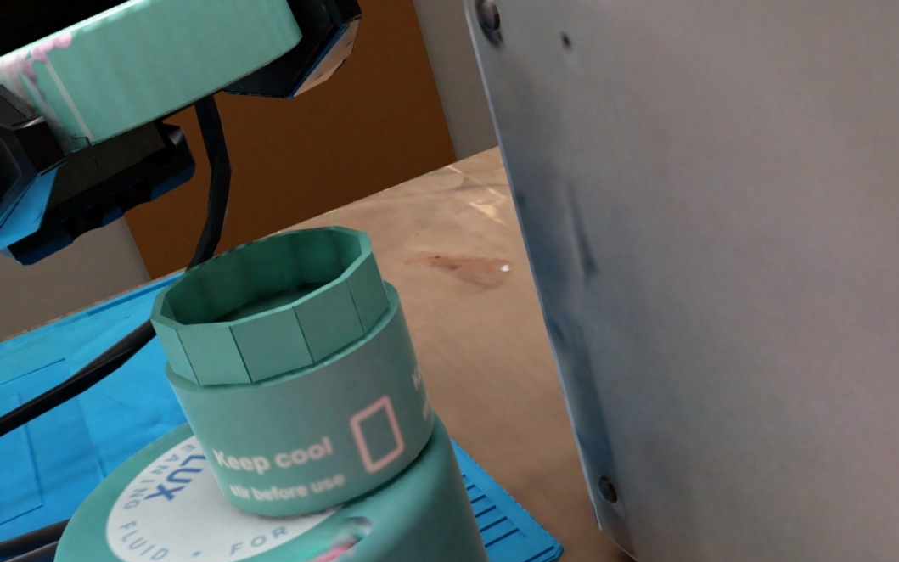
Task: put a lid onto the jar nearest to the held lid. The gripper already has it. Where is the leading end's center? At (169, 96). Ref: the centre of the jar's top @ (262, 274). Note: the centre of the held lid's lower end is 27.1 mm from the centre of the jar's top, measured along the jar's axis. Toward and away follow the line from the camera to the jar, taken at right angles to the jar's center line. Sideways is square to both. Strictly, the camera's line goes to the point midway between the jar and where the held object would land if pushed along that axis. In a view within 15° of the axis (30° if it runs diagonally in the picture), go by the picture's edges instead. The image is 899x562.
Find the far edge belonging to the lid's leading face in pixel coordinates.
(167, 84)

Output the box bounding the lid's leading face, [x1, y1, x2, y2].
[29, 36, 303, 162]

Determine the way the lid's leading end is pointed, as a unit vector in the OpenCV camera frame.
[0.36, 0.84, 0.40]

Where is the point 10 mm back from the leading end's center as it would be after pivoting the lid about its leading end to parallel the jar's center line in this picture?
(138, 19)

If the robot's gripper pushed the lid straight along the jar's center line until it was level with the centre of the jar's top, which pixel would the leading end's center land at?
(241, 282)

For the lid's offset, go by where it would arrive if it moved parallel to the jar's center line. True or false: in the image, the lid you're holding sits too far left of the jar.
True

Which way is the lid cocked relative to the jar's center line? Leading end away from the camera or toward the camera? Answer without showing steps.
Toward

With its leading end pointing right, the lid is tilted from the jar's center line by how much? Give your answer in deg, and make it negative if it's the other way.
7
